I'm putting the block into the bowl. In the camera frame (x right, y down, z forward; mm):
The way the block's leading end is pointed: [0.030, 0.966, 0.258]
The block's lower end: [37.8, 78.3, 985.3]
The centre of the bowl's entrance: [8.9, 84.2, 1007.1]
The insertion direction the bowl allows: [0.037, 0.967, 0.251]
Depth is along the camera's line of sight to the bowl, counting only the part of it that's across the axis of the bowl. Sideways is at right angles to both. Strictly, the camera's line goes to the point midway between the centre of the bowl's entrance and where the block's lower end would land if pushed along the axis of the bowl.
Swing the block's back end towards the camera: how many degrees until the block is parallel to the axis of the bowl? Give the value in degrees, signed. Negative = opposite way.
0

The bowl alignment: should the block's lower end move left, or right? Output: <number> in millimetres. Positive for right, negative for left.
-29.5

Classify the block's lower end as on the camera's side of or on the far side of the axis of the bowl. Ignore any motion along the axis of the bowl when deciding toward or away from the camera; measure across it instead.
camera's side
